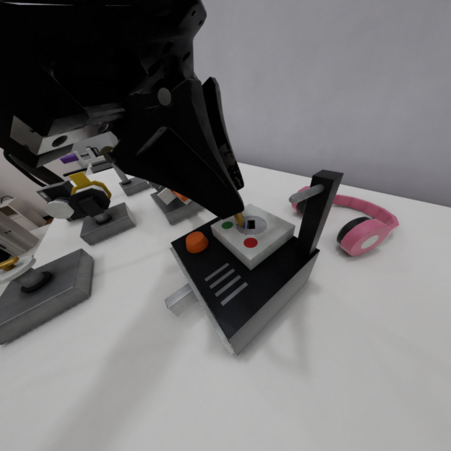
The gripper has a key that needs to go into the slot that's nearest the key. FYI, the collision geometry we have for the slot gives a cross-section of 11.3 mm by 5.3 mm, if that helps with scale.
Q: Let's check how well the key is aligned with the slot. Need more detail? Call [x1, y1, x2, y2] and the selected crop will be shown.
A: [180, 160, 280, 260]
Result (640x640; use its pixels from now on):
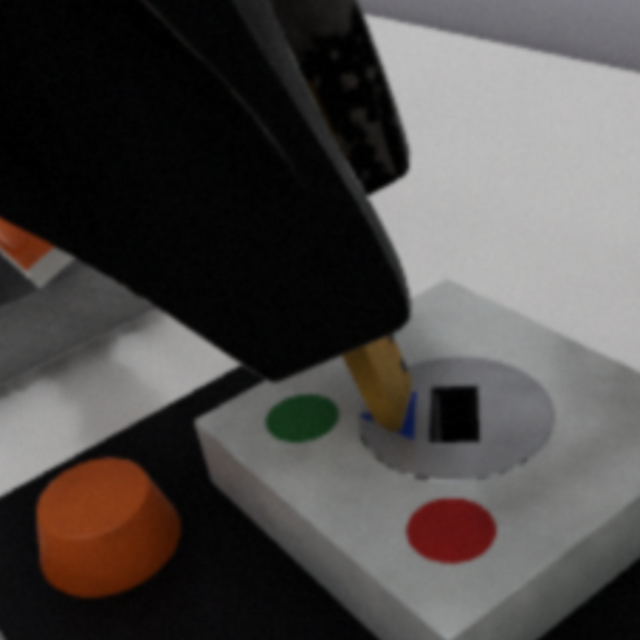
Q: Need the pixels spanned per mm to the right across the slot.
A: 6.6
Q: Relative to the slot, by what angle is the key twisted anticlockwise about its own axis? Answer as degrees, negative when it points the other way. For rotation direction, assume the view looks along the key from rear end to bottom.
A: -9
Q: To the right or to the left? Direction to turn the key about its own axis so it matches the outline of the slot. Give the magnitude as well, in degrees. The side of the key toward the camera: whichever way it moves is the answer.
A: 9 degrees right
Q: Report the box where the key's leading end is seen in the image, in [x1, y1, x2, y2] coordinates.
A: [386, 392, 415, 435]
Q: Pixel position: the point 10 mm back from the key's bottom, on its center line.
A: [377, 365]
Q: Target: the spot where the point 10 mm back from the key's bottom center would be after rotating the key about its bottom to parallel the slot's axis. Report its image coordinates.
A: [395, 362]
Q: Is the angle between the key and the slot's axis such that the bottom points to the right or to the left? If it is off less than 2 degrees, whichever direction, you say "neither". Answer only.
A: right
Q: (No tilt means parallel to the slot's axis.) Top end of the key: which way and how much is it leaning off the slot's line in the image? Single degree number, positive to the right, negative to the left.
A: -16°
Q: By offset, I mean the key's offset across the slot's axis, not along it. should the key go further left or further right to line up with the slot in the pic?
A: further right
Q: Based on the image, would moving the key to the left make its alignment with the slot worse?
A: Yes
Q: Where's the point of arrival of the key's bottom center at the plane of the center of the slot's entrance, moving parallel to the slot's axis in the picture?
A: [401, 419]
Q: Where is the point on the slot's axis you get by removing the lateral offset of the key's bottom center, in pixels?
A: [454, 408]
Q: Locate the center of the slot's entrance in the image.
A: [454, 413]
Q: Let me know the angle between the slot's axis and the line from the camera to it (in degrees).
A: 50
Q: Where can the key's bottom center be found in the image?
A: [400, 413]
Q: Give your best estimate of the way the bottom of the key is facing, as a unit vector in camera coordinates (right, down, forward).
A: [0.41, 0.71, 0.57]
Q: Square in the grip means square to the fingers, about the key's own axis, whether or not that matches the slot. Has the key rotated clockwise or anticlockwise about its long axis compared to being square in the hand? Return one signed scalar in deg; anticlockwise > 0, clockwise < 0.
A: -9
